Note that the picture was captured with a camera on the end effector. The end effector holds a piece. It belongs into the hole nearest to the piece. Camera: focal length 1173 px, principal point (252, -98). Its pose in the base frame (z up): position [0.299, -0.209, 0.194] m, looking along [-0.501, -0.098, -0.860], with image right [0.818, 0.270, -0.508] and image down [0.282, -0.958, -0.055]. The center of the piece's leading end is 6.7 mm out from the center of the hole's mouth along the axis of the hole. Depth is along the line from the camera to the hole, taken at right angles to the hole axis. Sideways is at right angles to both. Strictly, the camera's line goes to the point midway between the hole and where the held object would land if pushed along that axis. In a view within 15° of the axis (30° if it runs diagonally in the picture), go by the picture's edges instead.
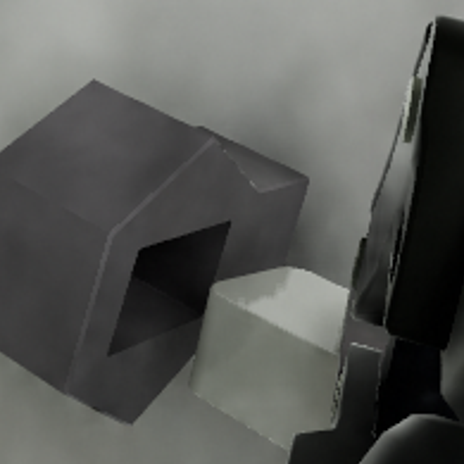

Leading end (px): (237, 320)
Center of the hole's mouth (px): (173, 284)
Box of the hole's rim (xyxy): [106, 219, 232, 357]
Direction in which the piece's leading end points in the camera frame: [-0.76, -0.19, 0.62]
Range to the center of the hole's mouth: 19.2 cm
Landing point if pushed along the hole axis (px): (204, 301)

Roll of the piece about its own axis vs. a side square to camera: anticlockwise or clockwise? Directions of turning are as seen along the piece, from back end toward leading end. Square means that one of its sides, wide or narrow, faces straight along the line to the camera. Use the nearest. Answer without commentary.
Anticlockwise

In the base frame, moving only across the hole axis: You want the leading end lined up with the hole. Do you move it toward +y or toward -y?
+y

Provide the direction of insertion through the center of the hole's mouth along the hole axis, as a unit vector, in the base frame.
[-1.00, 0.00, 0.00]

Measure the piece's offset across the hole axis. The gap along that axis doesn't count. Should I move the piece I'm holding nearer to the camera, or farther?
I should move it nearer.

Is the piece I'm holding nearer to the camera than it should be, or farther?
It's farther than it should be.

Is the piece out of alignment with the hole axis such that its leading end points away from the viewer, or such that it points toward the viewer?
Away

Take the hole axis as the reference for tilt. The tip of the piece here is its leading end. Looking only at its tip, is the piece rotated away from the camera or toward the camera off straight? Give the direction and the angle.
Away from the camera, 9°

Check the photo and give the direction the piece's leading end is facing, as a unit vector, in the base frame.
[-0.99, -0.09, -0.14]

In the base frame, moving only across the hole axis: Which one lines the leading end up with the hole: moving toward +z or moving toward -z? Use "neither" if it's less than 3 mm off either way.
+z
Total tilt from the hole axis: 9 degrees
